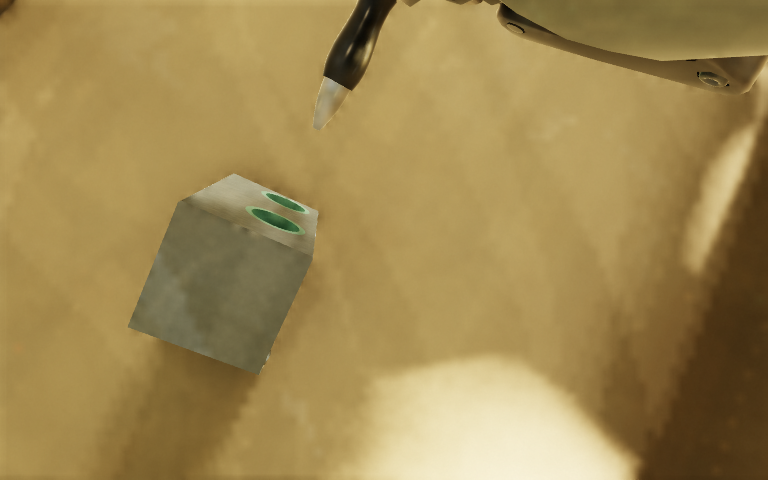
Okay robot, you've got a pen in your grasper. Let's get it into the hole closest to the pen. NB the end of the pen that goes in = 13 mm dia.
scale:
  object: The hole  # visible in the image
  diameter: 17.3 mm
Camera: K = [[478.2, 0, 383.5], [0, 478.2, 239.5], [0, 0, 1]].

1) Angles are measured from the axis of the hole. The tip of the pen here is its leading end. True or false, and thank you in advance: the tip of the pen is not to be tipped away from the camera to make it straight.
True

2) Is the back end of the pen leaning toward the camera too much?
Yes

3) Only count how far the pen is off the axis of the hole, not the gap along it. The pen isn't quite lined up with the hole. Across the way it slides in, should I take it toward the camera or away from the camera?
toward

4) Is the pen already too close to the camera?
No
